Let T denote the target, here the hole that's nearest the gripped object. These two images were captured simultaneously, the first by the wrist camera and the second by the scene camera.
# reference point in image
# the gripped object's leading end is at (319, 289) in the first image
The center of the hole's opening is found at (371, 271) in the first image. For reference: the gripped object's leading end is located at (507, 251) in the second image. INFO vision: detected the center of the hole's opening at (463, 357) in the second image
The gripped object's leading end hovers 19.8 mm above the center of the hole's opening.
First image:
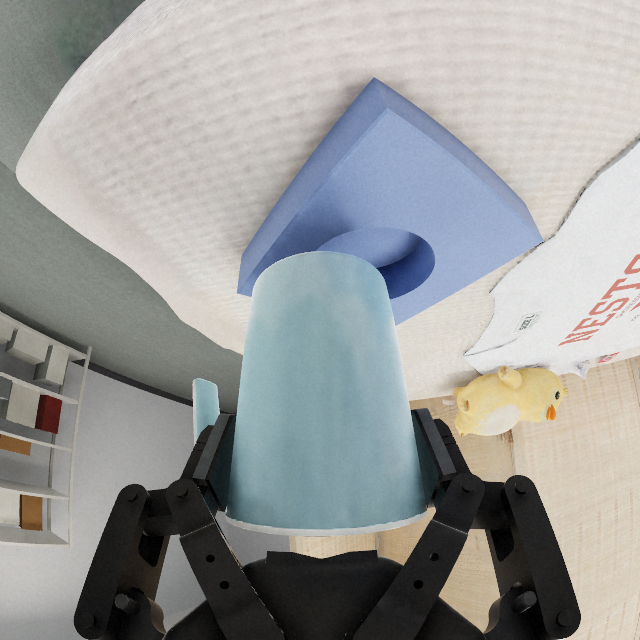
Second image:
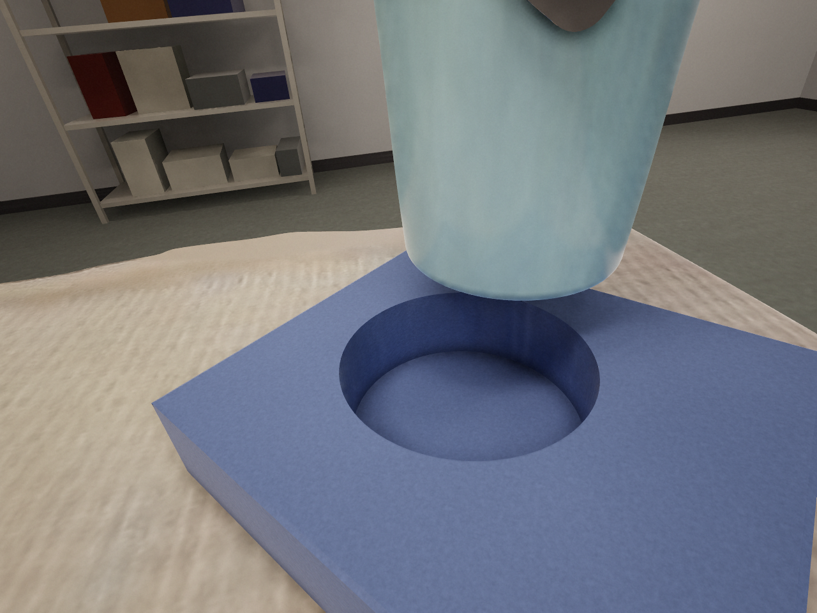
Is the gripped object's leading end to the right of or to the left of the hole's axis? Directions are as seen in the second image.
Right

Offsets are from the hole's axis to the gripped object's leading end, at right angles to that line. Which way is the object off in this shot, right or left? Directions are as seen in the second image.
It's off to the right.

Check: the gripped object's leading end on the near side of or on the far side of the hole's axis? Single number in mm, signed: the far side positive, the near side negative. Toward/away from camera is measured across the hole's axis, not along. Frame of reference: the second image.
30
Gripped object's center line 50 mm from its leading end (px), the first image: (322, 388)
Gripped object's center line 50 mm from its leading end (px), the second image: (520, 79)
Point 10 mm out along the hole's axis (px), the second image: (463, 330)
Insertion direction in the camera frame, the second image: [0.07, 0.84, 0.54]
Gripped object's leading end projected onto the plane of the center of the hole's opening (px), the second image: (505, 303)
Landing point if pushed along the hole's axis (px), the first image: (318, 257)

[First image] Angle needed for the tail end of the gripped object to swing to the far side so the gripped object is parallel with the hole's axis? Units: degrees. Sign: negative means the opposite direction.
1
